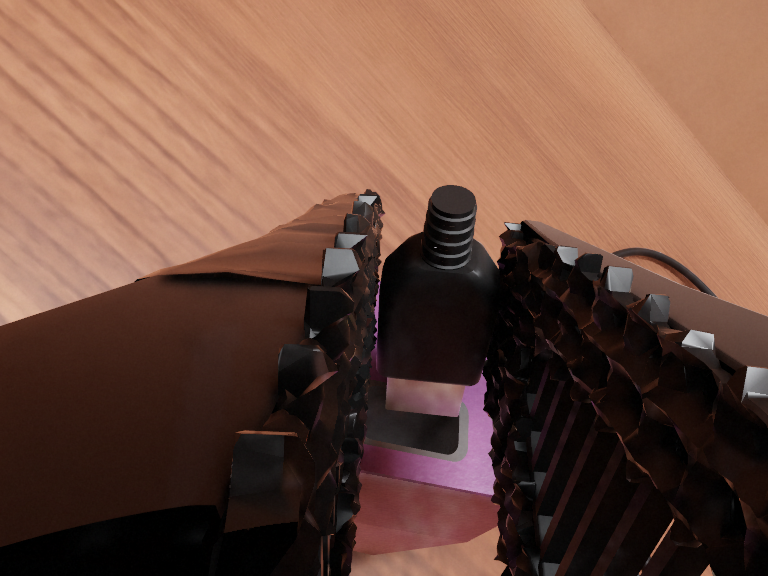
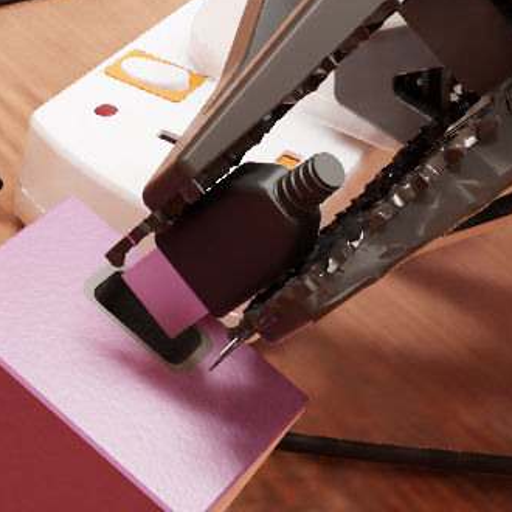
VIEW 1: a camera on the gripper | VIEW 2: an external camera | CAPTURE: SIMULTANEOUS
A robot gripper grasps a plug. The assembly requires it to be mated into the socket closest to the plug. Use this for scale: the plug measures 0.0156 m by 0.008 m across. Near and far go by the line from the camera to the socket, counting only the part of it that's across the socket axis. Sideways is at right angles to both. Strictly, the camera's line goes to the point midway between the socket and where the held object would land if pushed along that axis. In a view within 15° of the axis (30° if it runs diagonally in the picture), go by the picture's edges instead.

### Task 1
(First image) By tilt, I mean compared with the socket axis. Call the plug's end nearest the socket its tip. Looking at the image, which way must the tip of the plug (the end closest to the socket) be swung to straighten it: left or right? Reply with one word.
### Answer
left
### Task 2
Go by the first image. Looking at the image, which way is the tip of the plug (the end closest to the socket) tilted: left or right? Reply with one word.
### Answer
right
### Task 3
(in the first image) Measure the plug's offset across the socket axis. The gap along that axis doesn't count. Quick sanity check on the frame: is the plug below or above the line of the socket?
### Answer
Above
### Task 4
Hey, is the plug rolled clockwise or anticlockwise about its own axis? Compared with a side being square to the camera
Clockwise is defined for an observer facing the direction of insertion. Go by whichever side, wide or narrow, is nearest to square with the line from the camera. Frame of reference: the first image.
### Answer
Anticlockwise
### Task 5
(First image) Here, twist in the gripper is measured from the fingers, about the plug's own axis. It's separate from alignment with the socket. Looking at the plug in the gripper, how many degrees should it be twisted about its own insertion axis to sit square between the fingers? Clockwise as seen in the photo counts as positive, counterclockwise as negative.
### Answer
-2°
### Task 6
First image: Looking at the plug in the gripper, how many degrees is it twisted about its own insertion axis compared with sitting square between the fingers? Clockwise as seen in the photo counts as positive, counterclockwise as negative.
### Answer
2°
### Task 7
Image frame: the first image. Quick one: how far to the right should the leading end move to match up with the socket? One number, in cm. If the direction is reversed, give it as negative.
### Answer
-0.05
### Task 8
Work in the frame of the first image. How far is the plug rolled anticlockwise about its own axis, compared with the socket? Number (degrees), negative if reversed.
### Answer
-1
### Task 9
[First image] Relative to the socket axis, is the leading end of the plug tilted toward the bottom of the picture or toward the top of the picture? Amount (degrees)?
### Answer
Down, 8°
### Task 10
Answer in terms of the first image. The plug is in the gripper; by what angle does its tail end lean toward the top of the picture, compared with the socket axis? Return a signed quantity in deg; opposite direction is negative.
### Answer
8
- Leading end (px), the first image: (422, 401)
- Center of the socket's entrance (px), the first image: (411, 419)
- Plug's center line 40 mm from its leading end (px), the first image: (450, 220)
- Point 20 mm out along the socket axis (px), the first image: (453, 369)
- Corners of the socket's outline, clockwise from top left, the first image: (365, 383), (459, 403), (458, 457), (358, 436)
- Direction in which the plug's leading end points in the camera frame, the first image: [-0.03, 0.67, 0.75]
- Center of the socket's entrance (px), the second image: (148, 316)
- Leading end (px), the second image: (154, 300)
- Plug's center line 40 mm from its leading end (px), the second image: (315, 180)
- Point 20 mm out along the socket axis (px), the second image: (206, 229)
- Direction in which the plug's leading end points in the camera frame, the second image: [-0.54, 0.46, 0.71]
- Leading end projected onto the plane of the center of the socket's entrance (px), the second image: (141, 319)
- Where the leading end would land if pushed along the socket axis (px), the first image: (413, 411)
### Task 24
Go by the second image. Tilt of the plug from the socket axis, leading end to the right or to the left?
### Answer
Left
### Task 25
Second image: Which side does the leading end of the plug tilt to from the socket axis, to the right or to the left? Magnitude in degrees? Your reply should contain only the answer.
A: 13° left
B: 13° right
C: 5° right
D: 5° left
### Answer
A
